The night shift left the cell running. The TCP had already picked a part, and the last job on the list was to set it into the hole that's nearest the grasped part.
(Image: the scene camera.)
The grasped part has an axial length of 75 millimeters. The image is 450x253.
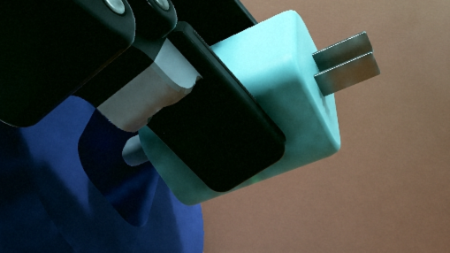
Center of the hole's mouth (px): x=125, y=153
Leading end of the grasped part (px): x=127, y=154
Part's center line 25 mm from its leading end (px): x=200, y=123
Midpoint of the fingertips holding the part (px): x=260, y=126
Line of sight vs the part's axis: 60°
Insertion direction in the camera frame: [-0.85, 0.43, 0.29]
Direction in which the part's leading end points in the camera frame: [-0.87, 0.36, 0.33]
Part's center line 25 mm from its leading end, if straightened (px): x=198, y=116
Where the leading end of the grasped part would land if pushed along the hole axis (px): x=125, y=155

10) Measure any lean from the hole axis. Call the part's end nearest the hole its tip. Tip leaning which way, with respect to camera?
Away from the camera.

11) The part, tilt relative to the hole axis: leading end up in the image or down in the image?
Up

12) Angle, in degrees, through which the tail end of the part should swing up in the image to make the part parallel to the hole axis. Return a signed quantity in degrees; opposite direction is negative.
4
